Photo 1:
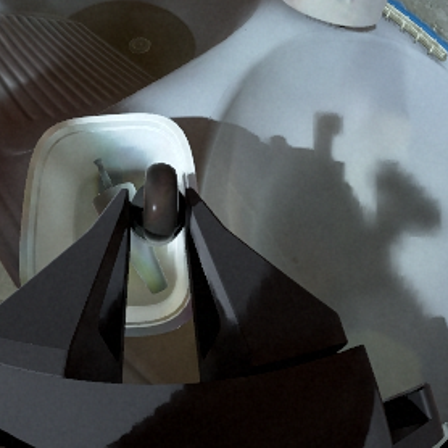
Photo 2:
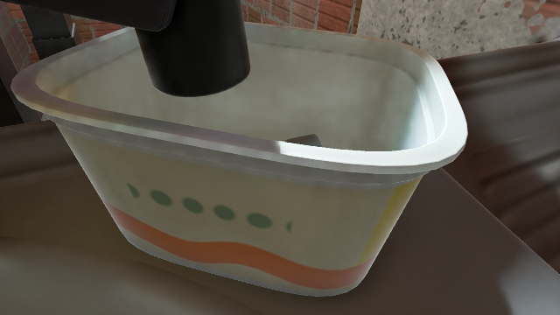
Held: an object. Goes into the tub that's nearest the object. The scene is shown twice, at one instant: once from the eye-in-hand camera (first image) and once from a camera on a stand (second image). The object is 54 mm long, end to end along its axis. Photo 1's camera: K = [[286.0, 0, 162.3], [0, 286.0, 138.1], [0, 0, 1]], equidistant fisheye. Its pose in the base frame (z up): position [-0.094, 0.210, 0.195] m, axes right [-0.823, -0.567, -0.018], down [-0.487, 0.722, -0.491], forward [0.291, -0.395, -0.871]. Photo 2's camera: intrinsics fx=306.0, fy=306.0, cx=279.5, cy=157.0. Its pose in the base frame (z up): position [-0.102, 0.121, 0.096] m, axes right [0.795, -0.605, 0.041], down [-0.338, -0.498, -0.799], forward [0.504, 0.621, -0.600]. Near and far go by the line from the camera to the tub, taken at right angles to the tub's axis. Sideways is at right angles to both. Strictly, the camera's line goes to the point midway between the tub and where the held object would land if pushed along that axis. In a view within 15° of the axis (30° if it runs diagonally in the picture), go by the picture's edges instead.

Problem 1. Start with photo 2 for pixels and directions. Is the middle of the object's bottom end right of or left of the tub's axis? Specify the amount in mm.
left, 14 mm
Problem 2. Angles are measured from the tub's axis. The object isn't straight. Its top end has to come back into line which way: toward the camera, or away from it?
away
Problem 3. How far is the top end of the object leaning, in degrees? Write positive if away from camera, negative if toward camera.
-2°
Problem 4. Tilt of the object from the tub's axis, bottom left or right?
right
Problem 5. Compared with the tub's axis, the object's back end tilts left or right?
left
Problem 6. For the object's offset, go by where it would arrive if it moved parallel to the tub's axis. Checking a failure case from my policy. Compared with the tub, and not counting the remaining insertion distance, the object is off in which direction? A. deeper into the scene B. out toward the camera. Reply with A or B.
B
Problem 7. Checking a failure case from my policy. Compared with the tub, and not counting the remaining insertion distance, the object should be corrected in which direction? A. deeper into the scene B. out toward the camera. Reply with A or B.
A
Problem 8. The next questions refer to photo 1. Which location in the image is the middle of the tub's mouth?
(105, 215)
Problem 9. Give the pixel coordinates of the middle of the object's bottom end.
(156, 221)
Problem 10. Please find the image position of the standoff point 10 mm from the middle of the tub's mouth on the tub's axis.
(101, 209)
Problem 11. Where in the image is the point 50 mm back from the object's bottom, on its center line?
(161, 195)
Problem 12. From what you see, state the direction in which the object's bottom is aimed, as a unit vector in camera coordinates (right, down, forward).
[-0.05, 0.43, 0.90]
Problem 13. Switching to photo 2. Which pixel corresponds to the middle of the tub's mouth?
(253, 60)
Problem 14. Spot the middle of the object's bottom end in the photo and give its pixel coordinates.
(202, 75)
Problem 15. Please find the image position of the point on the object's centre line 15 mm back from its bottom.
(188, 9)
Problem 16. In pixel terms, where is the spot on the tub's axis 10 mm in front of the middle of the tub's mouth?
(253, 26)
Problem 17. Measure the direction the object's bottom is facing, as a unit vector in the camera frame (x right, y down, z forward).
[0.05, 0.77, 0.63]
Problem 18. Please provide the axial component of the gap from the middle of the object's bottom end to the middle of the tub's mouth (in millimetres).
4 mm
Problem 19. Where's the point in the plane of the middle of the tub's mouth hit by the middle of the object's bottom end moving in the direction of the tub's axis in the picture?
(204, 89)
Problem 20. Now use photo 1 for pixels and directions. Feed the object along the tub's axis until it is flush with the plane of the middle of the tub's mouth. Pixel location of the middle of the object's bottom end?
(156, 223)
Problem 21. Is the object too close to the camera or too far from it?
Too close
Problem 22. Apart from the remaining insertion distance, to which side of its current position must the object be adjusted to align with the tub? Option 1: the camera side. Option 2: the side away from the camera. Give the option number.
2
